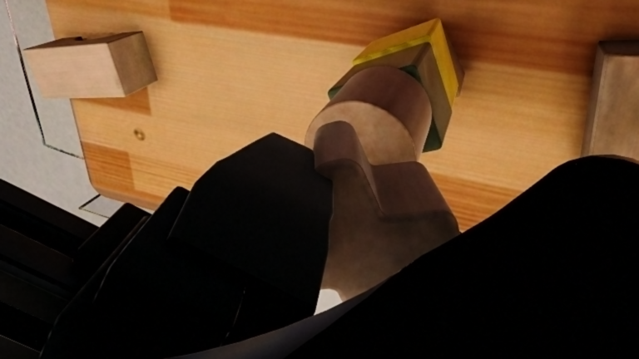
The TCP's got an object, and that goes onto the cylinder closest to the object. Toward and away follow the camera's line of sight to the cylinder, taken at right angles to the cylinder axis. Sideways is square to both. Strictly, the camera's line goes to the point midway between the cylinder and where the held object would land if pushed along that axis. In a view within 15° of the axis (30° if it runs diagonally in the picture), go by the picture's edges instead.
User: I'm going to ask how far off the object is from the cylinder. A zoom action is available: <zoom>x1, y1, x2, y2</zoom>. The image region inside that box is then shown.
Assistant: <zoom>210, 0, 530, 320</zoom>
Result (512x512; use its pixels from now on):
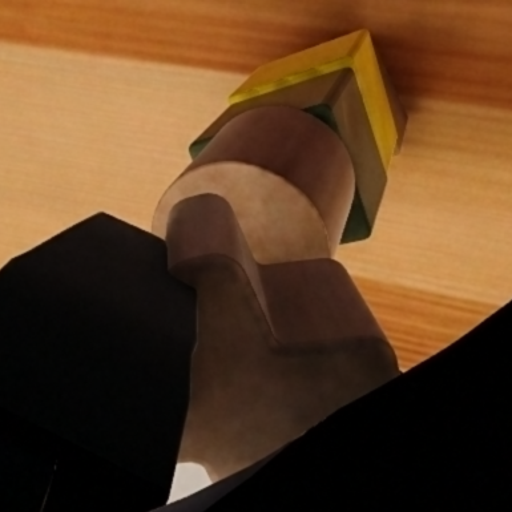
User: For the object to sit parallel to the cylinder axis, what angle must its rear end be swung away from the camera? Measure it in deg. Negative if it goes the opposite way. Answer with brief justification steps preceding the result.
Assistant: Leading end at (226, 312)
20 mm back along its center line: (235, 388)
If it were straight, that would be at (173, 407)
The difference has a component of 40.0 px toward the camera
At about 7.17 px/mm, that's 40.0 / 7.17 = 5.6 mm
Its rear end leans asin(5.6 / 20) = 16° that way, so its leading end points away from the camera
Answer: +16
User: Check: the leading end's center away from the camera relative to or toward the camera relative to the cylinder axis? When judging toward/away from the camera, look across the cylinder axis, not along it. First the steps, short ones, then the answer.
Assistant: Leading end at (226, 312), cylinder at (236, 251)
Gap along the axis ≈ 19.4 mm
Pushed straight on, it lands at (263, 246)
Its miss has a component of 17.1 px toward the camera
Scale that way ≈ 5.76 px/mm
Offset = 17.1 / 5.76 = 3.0 mm
Answer: toward
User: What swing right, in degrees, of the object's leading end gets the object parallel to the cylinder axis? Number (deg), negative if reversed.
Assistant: +13
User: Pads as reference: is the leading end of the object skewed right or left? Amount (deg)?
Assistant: 0°
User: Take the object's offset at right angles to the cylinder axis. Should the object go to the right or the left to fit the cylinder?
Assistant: It should go to the left.
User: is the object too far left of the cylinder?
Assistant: no
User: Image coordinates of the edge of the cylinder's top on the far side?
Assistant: (198, 317)
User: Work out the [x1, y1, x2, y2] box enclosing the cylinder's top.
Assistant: [149, 162, 330, 331]
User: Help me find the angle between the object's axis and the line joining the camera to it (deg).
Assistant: 23°
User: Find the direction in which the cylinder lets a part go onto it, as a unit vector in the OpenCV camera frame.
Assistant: [0.34, -0.48, 0.81]
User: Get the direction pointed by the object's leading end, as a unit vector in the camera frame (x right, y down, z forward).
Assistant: [0.02, -0.36, 0.93]
